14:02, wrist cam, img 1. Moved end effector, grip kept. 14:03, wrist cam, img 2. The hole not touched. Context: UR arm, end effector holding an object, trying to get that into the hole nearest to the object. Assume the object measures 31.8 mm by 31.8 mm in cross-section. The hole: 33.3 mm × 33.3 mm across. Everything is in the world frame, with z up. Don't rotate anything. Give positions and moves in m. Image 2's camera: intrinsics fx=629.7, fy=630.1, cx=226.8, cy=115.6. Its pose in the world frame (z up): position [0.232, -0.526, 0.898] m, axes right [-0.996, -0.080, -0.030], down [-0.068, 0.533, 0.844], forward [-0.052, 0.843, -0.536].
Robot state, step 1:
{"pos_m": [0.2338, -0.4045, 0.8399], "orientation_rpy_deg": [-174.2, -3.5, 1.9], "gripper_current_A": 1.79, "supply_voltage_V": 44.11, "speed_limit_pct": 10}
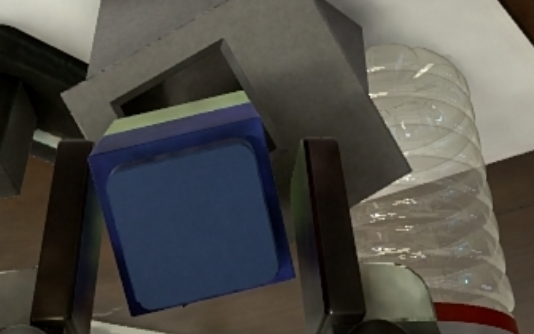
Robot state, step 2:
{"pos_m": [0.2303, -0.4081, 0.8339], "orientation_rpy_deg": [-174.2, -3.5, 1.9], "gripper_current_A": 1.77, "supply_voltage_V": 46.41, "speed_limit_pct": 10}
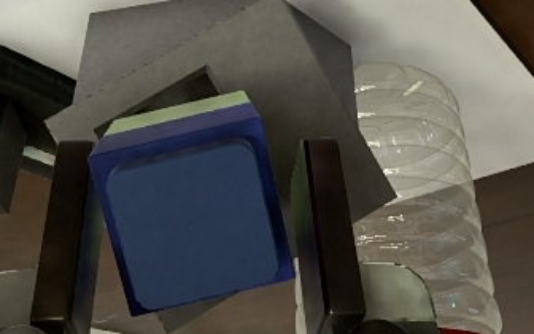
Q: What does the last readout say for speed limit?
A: 10%
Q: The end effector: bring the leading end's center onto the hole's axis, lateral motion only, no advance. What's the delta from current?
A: [0.0028, -0.0016, -0.0026]
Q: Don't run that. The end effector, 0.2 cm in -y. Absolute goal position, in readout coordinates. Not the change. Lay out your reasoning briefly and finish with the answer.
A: Now at [0.2303, -0.4081, 0.8339]
Move by [0.0000, -0.0020, 0.0000]
x: 0.2303 + 0.0000 = 0.2303
y: -0.4081 - 0.0020 = -0.4101
z: 0.8339 + 0.0000 = 0.8339
Answer: [0.2303, -0.4101, 0.8339]
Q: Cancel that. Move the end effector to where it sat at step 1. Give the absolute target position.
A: [0.2338, -0.4045, 0.8399]
